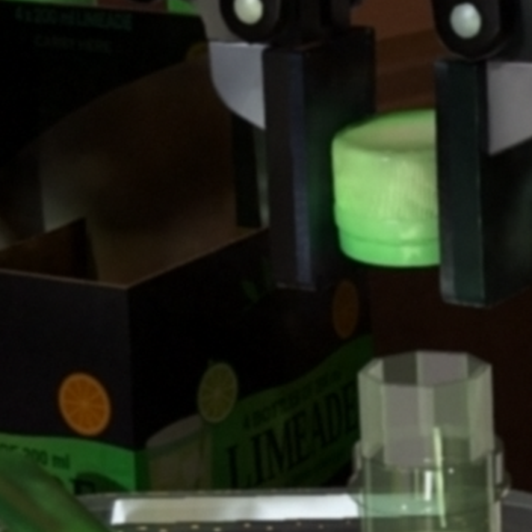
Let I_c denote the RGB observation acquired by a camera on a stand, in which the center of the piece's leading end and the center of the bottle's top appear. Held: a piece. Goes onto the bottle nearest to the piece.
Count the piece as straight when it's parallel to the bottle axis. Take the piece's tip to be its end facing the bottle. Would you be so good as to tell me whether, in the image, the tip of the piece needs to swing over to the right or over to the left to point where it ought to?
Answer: It needs to swing 1.5° over to the left.

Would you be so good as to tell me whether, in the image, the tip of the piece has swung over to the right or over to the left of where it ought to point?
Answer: It has swung 1.5° over to the right.

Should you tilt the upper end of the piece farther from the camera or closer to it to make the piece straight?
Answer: farther
